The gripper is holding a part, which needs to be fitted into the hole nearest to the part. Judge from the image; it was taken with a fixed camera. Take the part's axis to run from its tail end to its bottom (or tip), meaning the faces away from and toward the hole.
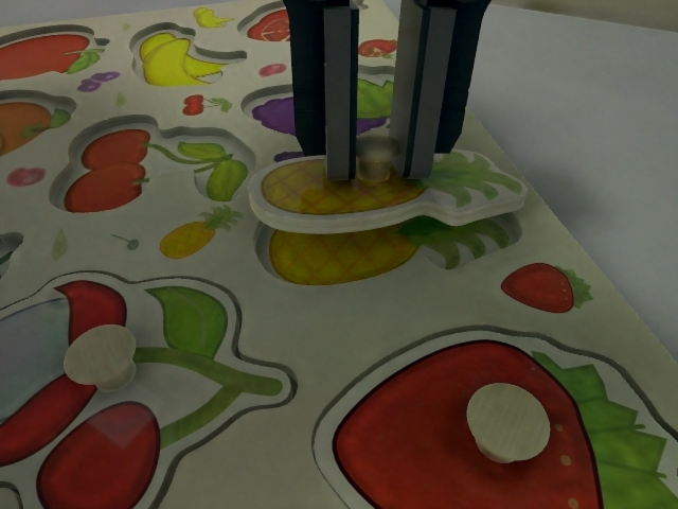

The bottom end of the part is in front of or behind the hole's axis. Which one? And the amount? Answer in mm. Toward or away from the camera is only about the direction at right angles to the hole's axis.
0 mm

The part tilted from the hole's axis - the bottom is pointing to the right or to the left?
left

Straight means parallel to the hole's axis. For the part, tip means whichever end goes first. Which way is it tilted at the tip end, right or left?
left

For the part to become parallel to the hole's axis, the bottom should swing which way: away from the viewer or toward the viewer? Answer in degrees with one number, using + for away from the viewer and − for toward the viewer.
12

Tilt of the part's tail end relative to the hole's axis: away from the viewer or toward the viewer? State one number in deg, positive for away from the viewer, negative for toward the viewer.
12
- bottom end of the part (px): (383, 193)
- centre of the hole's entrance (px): (382, 222)
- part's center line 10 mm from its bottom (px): (386, 156)
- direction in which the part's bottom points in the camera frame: [-0.01, 0.83, 0.56]
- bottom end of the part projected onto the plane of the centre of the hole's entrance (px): (382, 221)
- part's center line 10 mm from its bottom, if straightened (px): (384, 160)
